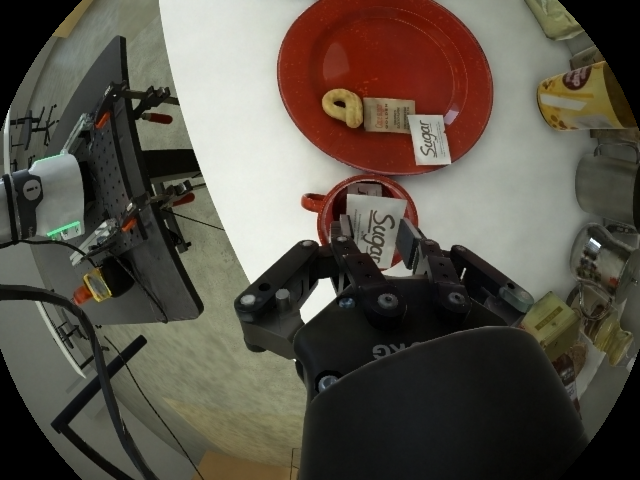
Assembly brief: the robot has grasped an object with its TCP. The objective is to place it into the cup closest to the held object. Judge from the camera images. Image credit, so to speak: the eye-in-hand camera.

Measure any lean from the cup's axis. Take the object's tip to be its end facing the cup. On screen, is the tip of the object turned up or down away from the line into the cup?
up
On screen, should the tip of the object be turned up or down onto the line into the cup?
down
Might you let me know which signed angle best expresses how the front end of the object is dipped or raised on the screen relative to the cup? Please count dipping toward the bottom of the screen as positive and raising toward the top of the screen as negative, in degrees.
-15°
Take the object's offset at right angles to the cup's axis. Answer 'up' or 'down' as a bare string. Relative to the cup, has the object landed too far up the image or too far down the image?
up
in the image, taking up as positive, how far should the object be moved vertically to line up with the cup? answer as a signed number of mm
-2 mm
